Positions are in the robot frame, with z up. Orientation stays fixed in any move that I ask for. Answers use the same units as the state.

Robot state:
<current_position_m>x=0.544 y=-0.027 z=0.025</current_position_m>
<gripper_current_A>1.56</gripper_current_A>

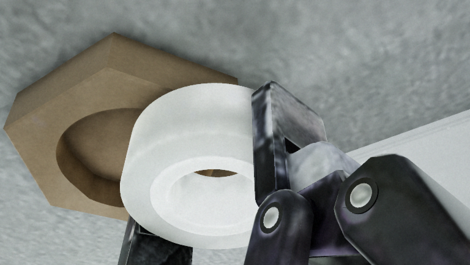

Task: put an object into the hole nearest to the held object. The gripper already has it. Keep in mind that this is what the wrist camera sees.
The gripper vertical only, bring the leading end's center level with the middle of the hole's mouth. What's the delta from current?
x=0.000 y=0.000 z=-0.008
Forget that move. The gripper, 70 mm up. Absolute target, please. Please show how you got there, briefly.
Now at x=0.544 y=-0.027 z=0.025
Move by x=0.000 y=0.000 z=0.070
x: 0.544 + 0.000 = 0.544
y: -0.027 + 0.000 = -0.027
z: 0.025 + 0.070 = 0.095
Answer: x=0.544 y=-0.027 z=0.095
